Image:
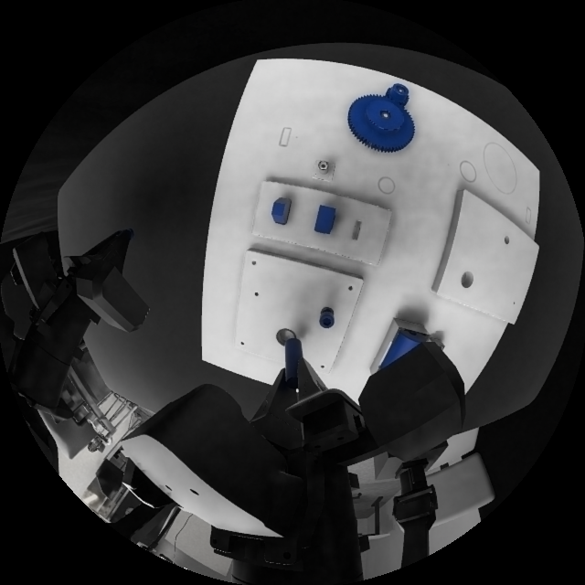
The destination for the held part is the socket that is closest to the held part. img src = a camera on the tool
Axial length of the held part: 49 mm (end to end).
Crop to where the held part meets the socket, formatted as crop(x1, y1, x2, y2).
crop(240, 320, 340, 420)
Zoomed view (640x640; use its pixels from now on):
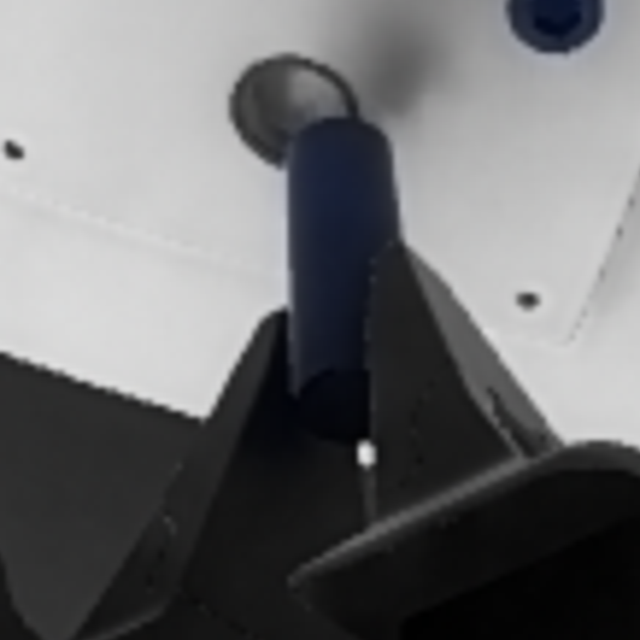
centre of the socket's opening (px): (294, 115)
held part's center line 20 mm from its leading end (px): (346, 247)
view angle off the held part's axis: 39.9 degrees
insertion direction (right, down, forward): [0.17, -0.31, 0.94]
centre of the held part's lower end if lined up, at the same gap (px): (282, 146)
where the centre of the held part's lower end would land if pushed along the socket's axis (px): (348, 123)
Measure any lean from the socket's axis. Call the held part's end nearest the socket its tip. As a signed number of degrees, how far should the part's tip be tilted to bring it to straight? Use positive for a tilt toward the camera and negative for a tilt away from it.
-3.6°
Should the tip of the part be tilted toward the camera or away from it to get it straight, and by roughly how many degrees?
Away from the camera, 3.6°
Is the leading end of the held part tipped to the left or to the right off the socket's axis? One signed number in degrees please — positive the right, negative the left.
-14.0
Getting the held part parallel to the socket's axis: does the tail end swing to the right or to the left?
left
